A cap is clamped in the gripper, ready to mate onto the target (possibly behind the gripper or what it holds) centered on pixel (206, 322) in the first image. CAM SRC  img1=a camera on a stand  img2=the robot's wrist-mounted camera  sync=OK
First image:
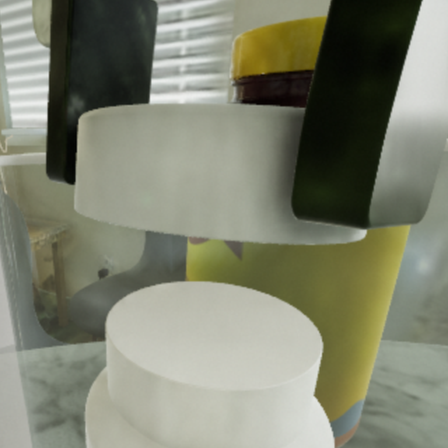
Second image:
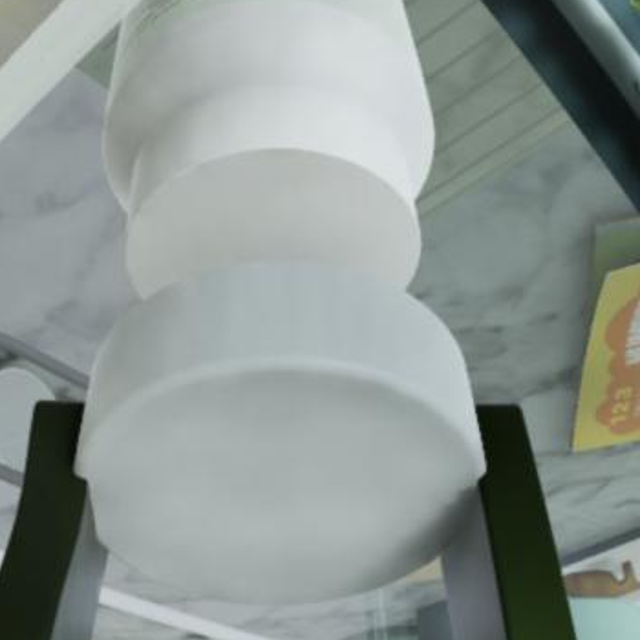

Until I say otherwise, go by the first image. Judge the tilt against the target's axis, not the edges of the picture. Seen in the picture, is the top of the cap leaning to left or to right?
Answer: right
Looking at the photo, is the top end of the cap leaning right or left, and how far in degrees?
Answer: Right, 4°
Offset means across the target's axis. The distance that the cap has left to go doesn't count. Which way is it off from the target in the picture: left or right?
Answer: Left
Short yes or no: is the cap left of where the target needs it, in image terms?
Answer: Yes
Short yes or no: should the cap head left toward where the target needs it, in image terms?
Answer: No
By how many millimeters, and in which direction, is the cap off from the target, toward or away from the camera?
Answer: 1.9 mm toward the camera
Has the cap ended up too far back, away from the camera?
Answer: No
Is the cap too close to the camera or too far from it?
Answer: Too close
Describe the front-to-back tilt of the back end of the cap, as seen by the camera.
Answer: Leaning away from the camera
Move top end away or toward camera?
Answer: toward
